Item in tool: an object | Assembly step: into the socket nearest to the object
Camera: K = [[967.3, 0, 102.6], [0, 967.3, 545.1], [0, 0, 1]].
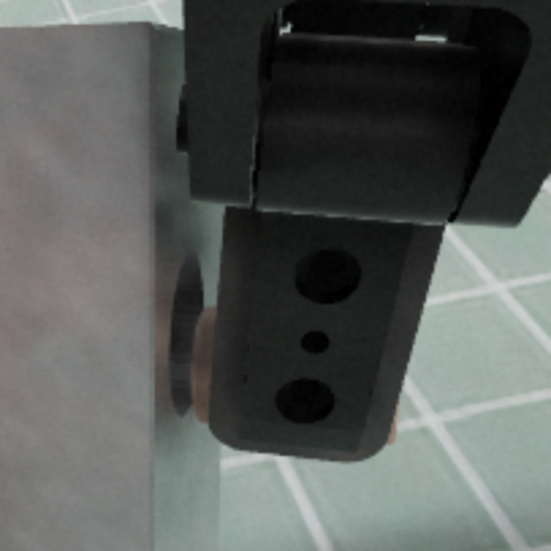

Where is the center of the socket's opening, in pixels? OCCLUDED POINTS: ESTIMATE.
[187, 336]

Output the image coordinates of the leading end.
[201, 364]

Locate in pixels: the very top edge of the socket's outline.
[193, 252]

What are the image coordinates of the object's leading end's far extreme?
[212, 364]

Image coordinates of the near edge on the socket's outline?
[170, 334]

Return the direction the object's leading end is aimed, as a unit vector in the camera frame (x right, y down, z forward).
[-0.96, -0.09, 0.28]

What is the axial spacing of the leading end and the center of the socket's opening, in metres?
0.001

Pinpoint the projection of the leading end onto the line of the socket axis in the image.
[194, 336]

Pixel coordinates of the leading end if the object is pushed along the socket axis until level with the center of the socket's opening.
[195, 364]

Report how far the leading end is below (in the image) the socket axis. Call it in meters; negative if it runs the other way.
0.004

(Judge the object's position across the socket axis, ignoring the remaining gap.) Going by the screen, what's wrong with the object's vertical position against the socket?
It's low

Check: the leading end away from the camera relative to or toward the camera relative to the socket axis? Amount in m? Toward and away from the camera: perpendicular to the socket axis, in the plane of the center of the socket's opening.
0.007 m away

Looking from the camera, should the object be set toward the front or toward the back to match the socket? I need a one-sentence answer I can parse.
It should be set toward the front.
